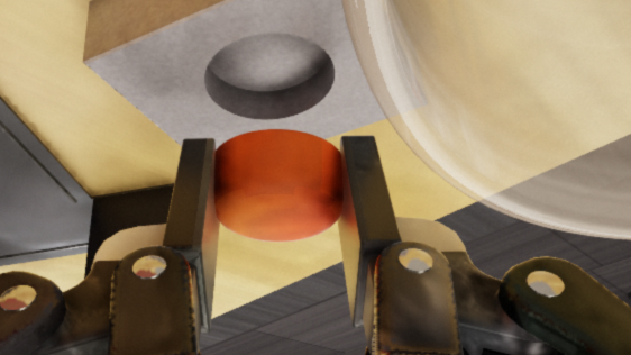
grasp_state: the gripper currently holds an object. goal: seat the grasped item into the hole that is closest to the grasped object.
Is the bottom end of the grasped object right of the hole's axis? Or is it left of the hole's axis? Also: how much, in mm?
0.2 mm right

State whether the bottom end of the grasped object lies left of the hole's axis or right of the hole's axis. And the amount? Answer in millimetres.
0.2 mm right

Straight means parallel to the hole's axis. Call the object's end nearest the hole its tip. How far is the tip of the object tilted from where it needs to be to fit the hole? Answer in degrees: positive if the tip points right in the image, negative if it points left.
+5°

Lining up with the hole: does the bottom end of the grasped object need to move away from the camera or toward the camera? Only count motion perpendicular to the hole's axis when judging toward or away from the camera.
toward

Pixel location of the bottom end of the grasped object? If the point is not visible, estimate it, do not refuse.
(278, 162)

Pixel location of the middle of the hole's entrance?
(270, 80)

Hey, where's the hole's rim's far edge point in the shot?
(273, 119)

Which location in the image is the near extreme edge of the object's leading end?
(274, 127)

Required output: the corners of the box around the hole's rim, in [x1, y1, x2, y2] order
[204, 32, 334, 119]

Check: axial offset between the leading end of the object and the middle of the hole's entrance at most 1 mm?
no

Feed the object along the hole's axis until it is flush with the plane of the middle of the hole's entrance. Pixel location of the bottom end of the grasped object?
(271, 85)

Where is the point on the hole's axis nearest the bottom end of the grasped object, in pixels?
(277, 157)

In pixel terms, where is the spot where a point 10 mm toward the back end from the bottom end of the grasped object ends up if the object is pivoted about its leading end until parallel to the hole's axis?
(281, 201)
